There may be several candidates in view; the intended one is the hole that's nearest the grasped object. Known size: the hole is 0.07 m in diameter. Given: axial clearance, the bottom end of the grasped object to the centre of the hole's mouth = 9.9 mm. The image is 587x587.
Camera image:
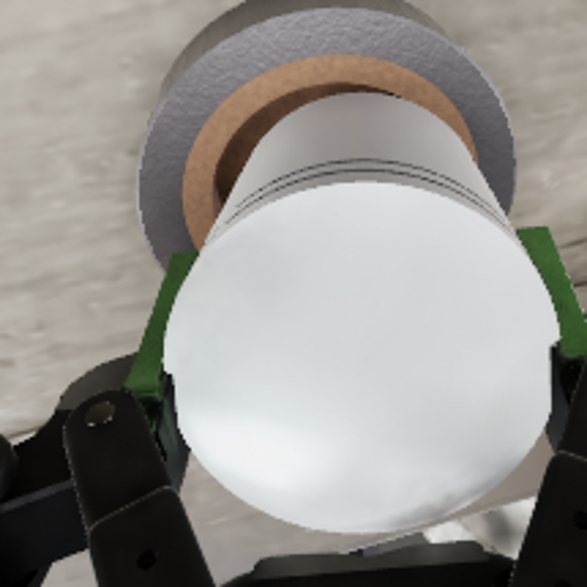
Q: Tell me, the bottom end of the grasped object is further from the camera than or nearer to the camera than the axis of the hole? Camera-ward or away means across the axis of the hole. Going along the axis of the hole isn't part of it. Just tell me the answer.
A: Further
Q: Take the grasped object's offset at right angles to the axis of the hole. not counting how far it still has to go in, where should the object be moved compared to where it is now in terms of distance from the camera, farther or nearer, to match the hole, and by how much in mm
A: nearer, 2 mm
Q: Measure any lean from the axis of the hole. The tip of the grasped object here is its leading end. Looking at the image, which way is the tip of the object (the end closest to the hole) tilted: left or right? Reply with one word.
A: right
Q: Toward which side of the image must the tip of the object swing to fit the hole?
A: Left
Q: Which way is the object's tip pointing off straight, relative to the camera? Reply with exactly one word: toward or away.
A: away
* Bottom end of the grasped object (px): x=361, y=213
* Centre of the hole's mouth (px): x=335, y=196
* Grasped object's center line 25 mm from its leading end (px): x=362, y=251
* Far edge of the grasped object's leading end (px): x=387, y=321
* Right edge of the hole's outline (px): x=451, y=164
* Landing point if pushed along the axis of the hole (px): x=356, y=196
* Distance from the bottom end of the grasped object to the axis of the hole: 6 mm
